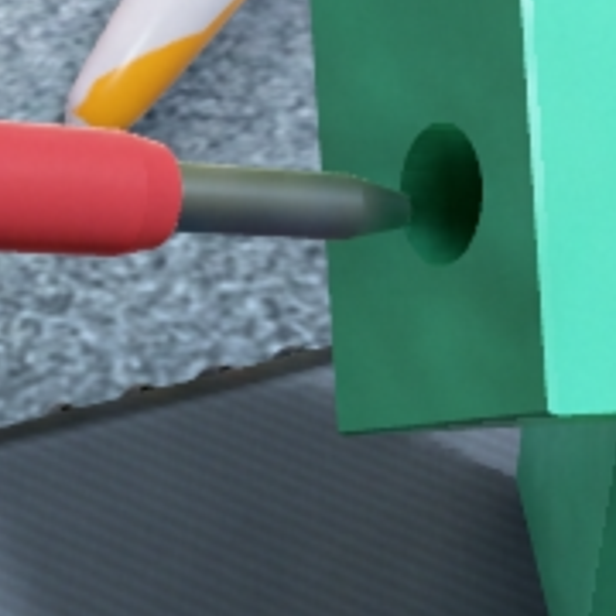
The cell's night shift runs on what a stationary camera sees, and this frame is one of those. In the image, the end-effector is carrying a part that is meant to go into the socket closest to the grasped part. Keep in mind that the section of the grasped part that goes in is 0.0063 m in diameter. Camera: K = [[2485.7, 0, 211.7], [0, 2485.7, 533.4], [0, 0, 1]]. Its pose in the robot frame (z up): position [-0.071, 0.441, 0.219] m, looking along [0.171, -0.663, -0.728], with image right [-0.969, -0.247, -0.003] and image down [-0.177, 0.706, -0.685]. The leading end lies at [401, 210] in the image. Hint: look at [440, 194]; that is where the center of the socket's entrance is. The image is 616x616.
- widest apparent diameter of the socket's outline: 145 px
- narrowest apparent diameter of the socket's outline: 83 px
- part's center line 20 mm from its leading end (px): [97, 192]
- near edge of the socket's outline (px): [482, 194]
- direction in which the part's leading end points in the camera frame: [0.83, -0.02, 0.55]
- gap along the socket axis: 5 mm
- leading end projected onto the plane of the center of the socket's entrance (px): [468, 210]
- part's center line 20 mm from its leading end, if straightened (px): [85, 211]
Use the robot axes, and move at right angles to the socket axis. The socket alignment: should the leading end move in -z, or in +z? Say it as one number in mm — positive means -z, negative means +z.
1
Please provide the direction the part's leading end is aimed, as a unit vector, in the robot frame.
[-0.71, -0.59, -0.39]
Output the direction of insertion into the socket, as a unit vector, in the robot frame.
[-0.74, -0.59, -0.32]
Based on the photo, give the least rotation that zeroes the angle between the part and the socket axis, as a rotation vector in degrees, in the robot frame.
[-2, 4, -1]
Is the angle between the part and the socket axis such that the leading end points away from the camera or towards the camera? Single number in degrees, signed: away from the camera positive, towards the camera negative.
4
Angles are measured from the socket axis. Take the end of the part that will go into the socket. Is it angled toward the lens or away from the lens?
Away from the lens
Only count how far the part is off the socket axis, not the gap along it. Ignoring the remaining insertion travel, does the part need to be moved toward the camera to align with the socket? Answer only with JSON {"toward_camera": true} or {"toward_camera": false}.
{"toward_camera": false}
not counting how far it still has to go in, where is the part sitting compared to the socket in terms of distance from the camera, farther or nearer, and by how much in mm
nearer, 3 mm
